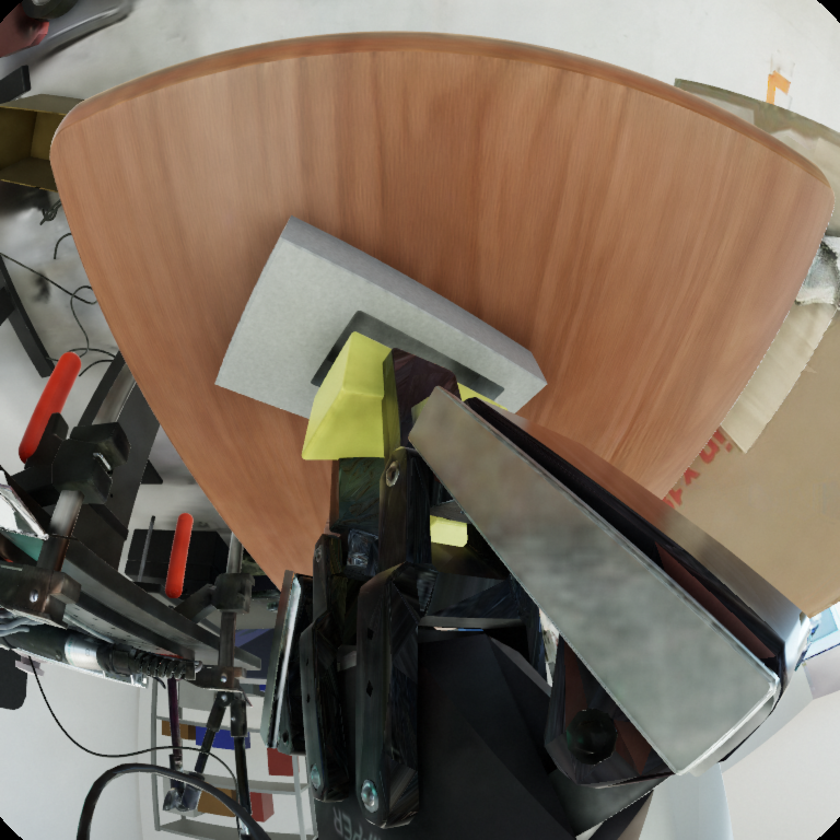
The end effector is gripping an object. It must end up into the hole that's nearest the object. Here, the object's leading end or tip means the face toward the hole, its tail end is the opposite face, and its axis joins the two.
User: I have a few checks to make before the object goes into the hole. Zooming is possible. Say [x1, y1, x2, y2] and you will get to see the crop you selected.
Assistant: [210, 190, 600, 580]
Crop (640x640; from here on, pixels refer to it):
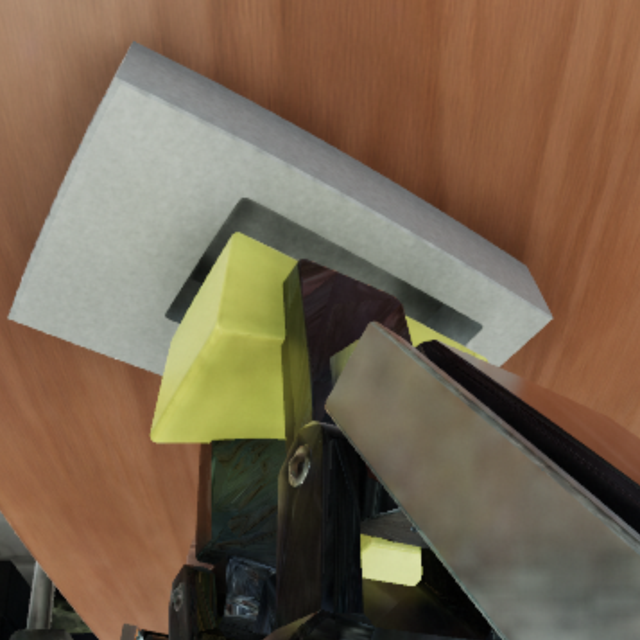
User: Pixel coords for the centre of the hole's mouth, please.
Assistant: (332, 319)
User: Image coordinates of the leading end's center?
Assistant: (335, 345)
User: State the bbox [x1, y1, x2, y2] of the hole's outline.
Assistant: [162, 195, 488, 409]
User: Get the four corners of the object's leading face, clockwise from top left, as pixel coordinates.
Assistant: (235, 227), (492, 354), (409, 434), (170, 337)
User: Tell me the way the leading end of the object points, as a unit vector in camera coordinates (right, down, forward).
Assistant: [-0.04, -0.70, 0.71]
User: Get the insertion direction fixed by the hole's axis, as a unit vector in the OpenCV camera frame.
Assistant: [-0.13, -0.73, 0.67]
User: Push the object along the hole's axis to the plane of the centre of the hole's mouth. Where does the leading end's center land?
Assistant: (330, 316)
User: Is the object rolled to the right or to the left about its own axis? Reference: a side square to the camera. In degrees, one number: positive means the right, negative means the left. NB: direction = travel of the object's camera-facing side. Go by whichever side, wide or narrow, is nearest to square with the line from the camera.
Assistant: 34
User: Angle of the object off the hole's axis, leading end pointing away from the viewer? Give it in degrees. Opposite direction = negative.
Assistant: 3
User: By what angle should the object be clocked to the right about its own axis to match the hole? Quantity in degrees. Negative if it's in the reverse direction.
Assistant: 3
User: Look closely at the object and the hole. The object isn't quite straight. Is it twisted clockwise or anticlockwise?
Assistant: anticlockwise
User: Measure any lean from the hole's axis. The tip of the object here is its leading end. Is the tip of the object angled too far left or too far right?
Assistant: Too far right
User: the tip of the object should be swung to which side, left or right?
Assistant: left
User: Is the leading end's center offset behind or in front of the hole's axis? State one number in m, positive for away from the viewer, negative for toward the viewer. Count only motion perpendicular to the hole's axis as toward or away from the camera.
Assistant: -0.001
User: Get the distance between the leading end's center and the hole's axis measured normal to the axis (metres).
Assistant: 0.001 m
